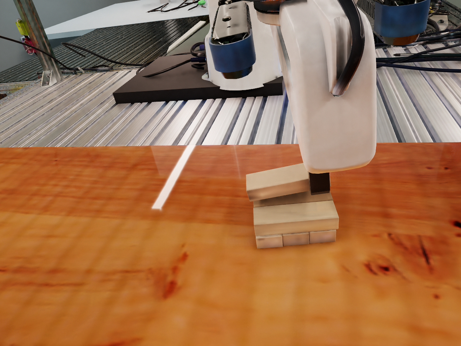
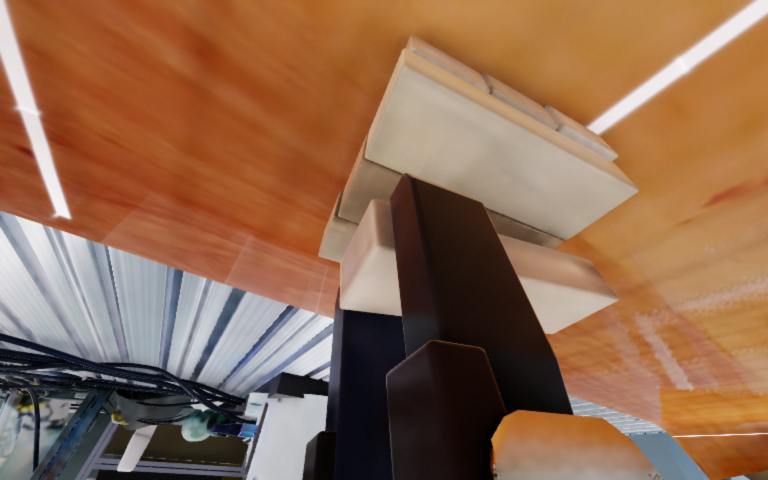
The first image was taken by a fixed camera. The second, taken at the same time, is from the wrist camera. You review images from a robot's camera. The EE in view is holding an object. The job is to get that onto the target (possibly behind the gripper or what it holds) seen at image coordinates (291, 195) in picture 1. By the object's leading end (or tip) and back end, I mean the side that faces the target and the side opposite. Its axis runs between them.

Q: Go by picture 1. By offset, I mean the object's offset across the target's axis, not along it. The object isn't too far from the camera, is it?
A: No, it isn't.

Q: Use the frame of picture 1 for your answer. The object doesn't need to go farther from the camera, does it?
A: Yes, it does.

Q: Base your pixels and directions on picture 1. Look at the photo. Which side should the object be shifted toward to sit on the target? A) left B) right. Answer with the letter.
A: B

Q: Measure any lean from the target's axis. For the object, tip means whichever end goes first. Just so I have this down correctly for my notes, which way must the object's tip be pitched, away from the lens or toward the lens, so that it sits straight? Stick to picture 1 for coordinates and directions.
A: Toward

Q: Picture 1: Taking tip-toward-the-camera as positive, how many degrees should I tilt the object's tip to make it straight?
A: 4 degrees

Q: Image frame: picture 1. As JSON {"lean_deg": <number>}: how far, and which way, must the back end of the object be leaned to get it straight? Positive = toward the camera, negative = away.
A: {"lean_deg": -4}

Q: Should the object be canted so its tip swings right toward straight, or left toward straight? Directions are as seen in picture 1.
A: Left

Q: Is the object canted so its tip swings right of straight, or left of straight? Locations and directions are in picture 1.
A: Right

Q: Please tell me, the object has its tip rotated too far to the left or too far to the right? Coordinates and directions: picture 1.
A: Too far to the right.
